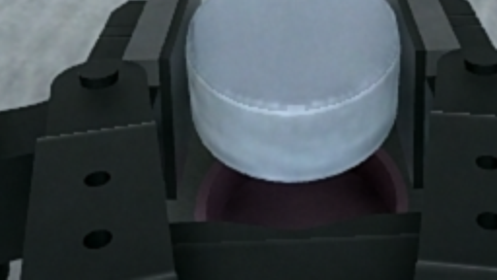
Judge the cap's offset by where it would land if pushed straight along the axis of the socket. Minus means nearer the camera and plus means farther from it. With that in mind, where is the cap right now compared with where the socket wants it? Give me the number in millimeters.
-2.6 mm

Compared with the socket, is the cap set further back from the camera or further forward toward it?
Further forward

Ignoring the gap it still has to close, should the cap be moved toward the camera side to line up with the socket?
No

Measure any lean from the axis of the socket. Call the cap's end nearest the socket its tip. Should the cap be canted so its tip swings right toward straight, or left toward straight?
Right

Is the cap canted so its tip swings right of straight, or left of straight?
Left

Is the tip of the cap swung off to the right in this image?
No.
